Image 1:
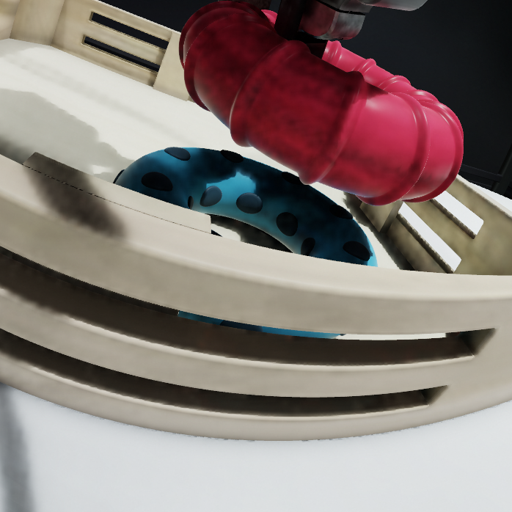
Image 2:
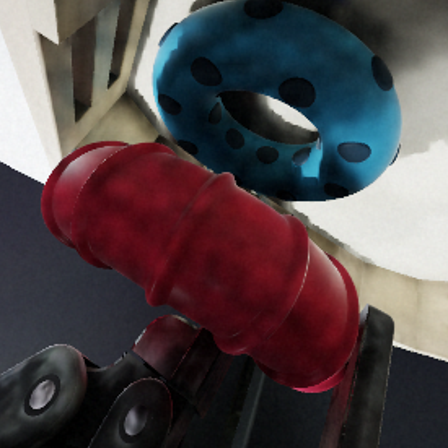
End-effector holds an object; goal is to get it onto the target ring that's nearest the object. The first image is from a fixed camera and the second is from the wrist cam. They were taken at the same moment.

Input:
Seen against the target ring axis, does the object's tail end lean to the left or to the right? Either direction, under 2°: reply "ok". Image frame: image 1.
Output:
Right

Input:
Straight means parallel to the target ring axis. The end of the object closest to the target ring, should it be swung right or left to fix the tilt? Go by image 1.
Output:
It should be swung right.

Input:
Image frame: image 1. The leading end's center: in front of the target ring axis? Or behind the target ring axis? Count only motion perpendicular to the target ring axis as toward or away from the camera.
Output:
Behind

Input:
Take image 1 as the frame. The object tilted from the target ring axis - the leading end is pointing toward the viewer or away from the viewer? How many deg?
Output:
Away, 5°
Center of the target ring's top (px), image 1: [262, 199]
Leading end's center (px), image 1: [305, 130]
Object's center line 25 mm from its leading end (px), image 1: [340, 63]
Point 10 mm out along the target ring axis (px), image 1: [273, 173]
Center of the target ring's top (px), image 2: [254, 151]
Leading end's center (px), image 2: [224, 221]
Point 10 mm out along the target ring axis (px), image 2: [244, 173]
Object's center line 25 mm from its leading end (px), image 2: [180, 295]
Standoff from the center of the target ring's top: 26.9 mm
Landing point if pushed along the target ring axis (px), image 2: [252, 158]
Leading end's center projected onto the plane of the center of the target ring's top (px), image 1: [274, 199]
